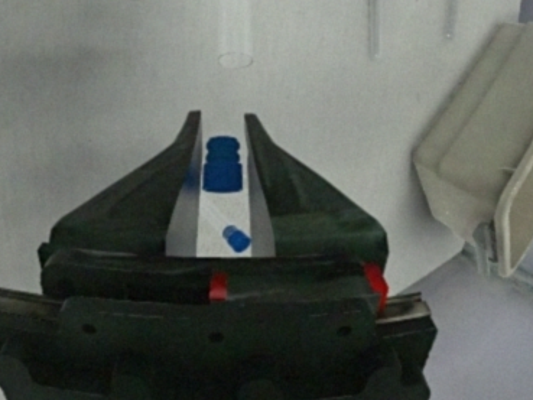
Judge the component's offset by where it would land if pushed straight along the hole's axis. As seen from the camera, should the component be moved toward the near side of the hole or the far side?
near
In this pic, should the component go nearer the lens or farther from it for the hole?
Nearer
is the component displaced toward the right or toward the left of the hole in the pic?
toward the left
